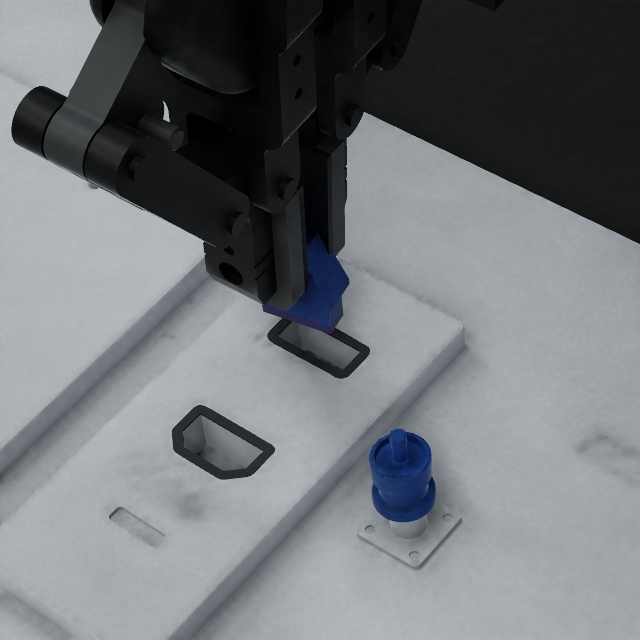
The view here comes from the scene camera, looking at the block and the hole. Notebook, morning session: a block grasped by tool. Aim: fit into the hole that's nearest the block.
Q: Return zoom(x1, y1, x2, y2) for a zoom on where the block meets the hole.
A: zoom(210, 240, 380, 410)
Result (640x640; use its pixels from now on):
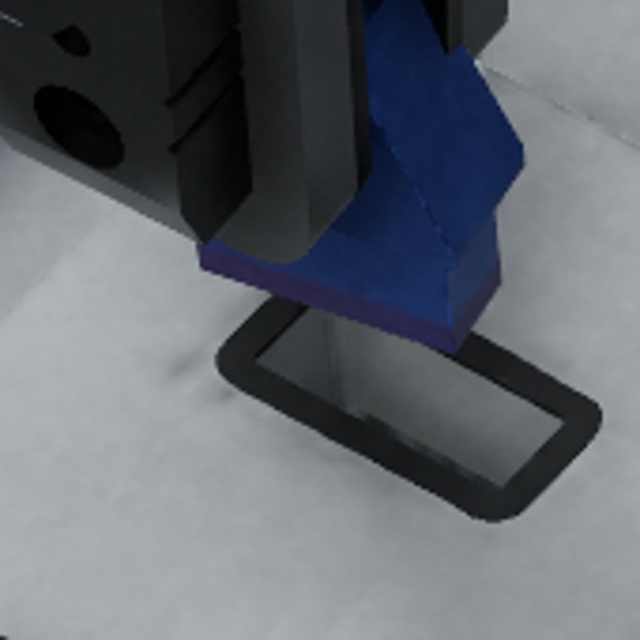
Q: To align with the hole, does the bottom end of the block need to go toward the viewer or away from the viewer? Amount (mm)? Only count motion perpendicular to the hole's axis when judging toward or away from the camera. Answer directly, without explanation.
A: toward, 2 mm
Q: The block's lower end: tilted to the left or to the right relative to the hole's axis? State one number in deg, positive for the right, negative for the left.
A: 1
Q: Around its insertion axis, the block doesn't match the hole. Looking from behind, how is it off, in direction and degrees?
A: Counter-clockwise by 11°
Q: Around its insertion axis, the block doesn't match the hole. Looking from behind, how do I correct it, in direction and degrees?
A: Clockwise by 11°
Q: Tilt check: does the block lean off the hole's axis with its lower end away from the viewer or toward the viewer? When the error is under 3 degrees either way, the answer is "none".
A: none
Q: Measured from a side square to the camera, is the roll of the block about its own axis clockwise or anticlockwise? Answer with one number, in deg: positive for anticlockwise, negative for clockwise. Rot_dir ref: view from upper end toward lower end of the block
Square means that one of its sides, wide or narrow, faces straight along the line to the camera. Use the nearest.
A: -34
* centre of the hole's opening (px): [408, 389]
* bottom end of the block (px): [350, 276]
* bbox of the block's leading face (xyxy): [199, 197, 503, 357]
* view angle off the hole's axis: 41 degrees
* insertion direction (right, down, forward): [0.08, 0.66, 0.75]
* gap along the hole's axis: 9 mm
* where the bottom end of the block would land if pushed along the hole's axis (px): [363, 373]
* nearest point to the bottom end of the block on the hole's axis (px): [397, 292]
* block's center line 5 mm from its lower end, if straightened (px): [344, 222]
